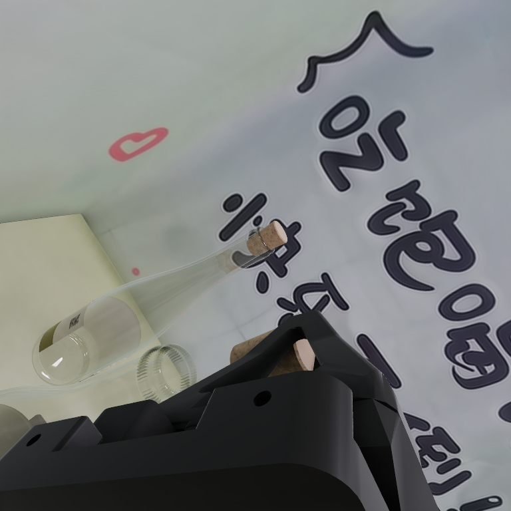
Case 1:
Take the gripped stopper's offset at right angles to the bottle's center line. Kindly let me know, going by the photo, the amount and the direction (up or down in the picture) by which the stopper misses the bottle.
Down, 8.8 mm
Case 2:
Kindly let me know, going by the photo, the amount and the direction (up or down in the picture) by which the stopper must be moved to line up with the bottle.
Up, 8.8 mm
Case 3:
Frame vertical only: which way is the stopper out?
Toward the bottom
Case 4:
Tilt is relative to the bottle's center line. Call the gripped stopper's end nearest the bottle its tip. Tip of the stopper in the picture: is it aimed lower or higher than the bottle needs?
higher
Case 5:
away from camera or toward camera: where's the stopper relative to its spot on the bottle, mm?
toward camera, 1.4 mm
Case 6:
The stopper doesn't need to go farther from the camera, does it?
Yes, it does.
